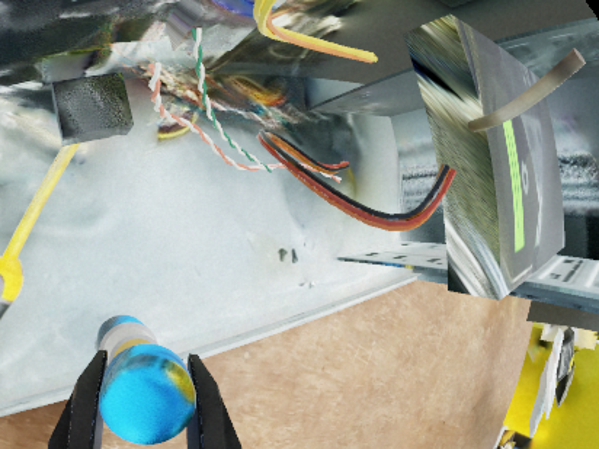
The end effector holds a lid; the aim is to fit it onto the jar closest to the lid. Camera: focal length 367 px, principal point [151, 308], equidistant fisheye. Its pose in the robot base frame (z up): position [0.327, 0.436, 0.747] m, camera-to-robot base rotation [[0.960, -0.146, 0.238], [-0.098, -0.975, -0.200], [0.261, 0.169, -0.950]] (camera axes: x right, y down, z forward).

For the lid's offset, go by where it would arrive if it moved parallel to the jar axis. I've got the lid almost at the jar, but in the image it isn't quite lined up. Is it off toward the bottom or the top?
top
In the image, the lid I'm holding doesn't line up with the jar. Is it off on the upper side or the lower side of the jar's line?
upper
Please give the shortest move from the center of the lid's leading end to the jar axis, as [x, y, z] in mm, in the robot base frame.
[4.0, -3.2, 0.0]
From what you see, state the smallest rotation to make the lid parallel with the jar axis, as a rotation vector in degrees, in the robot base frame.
[2, 13, 0]
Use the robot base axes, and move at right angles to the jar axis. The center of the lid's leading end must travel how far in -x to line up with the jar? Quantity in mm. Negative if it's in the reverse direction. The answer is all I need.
-4
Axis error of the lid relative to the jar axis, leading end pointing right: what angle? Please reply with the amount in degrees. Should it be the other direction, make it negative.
14
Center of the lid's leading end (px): [146, 384]
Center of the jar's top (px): [136, 361]
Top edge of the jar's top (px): [136, 334]
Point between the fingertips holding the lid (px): [147, 354]
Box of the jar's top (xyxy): [108, 334, 163, 387]
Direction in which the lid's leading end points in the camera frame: [-0.03, -0.17, 0.98]
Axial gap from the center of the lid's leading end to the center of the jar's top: 36 mm
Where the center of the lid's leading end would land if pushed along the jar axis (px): [127, 357]
